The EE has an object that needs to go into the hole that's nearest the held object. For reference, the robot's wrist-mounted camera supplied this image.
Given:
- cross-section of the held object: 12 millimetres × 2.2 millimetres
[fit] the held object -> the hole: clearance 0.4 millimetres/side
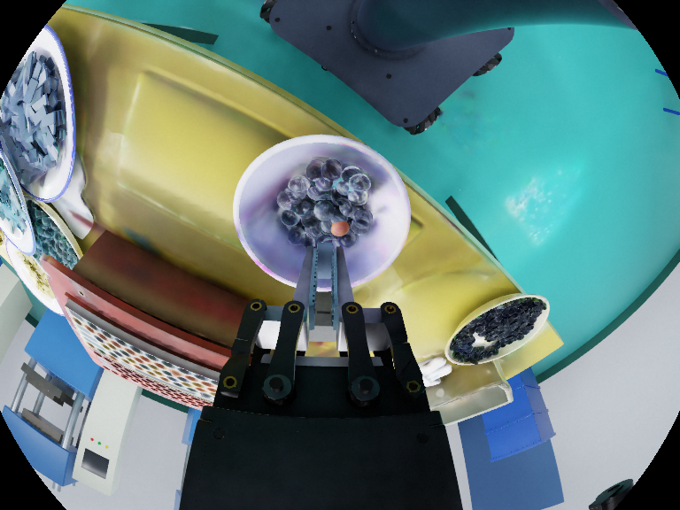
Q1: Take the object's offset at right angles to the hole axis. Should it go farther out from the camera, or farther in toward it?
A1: Farther in toward the camera, 3.9 mm.
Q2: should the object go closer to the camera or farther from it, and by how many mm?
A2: closer to the camera, 3.9 mm
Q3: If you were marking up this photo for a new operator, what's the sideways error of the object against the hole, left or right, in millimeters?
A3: Left, 2.6 mm
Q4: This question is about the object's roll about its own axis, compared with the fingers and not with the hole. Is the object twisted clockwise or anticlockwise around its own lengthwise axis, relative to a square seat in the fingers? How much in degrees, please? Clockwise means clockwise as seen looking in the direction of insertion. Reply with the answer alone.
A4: Anticlockwise, 1.7°
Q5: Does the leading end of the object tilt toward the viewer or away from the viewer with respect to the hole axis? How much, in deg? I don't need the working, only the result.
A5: Toward, 1.4°
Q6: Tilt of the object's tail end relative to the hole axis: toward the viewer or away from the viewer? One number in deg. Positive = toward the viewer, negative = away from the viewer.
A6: -1.4
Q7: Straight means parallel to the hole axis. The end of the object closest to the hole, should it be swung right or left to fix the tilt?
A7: It should be swung left.
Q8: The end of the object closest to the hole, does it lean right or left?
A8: It leans right.
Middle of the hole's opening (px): [323, 312]
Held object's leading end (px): [324, 278]
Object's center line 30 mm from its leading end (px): [325, 248]
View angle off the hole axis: 37.4°
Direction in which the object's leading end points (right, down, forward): [-0.06, 0.78, 0.62]
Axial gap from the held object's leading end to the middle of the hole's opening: 40.1 mm
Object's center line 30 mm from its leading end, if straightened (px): [327, 249]
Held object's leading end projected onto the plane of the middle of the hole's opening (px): [321, 308]
